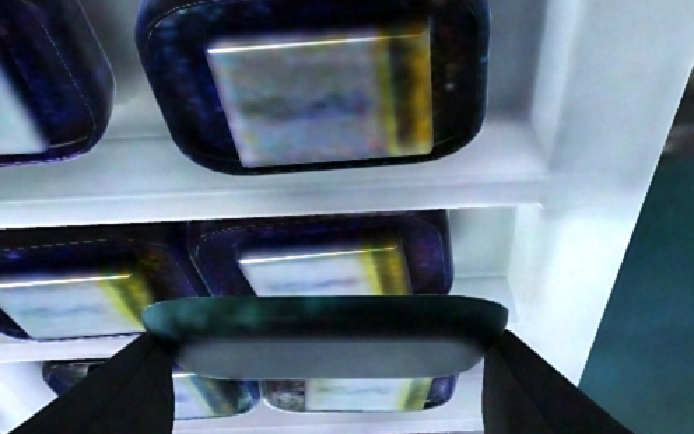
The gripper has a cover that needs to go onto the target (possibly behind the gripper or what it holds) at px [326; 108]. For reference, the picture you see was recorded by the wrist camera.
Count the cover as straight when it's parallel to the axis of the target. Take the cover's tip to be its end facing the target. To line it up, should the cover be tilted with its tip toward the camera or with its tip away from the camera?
Tilt it 13° with its tip away from the camera.

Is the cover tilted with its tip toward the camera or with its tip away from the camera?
It's tilted 13° with its tip toward the camera.

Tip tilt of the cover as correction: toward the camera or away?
As correction, the tip should be tilted 13° away from the camera.

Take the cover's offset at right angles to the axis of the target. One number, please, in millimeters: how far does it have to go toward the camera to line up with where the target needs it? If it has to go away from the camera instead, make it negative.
+19.2 mm
